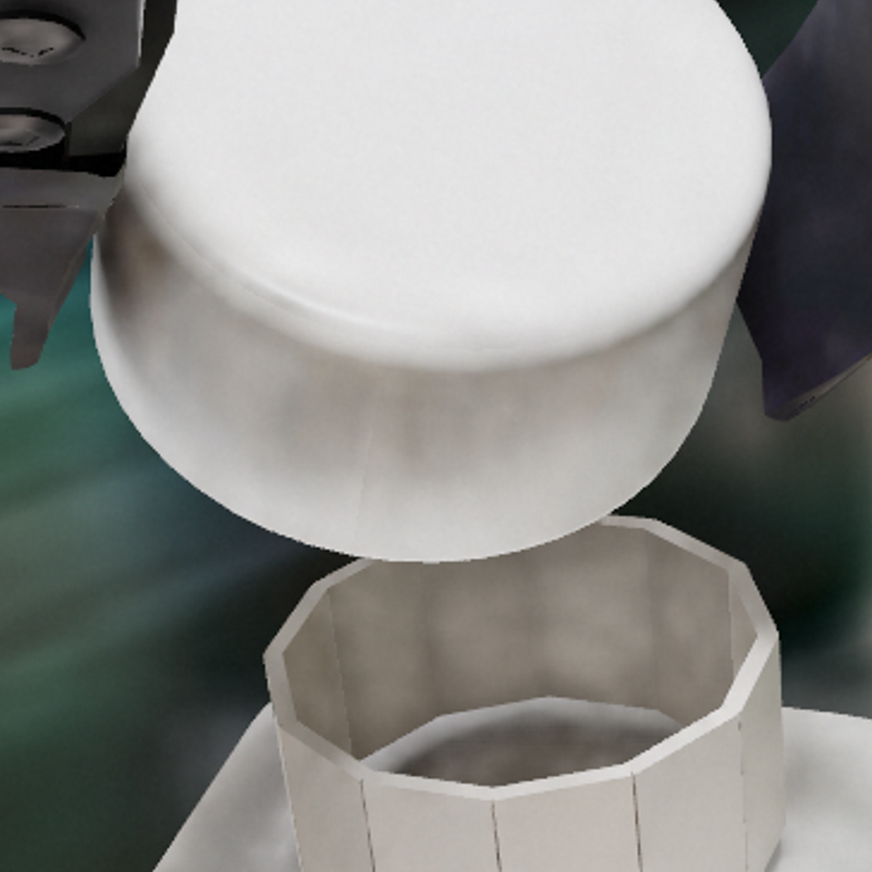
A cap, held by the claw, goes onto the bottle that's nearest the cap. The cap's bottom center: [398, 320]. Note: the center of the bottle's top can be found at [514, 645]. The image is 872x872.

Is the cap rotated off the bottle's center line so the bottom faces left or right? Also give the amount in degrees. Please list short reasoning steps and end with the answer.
Bottom at [398, 320]
20 mm back along its center line: [445, 104]
If it were straight, that would be at [363, 42]
The difference has a component of 74.3 px right
At about 16.2 px/mm, that's 74.3 / 16.2 = 4.6 mm
Its upper end leans asin(4.6 / 20) = 13° that way, so its bottom points left
Answer: left, 13°
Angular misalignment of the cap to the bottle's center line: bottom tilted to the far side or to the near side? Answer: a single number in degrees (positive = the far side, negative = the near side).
+22
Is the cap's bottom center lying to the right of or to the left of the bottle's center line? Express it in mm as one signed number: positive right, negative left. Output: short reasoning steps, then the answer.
Bottom at [398, 320], bottle at [514, 645]
Gap along the axis ≈ 27.4 mm
Pushed straight on, it lands at [439, 651]
Its miss has a component of 75.0 px left
Scale that way ≈ 13.89 px/mm
Offset = 75.0 / 13.89 = 5.4 mm
Answer: -5.4
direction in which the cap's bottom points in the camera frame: [0.00, 0.51, 0.86]
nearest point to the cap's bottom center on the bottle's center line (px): [479, 312]
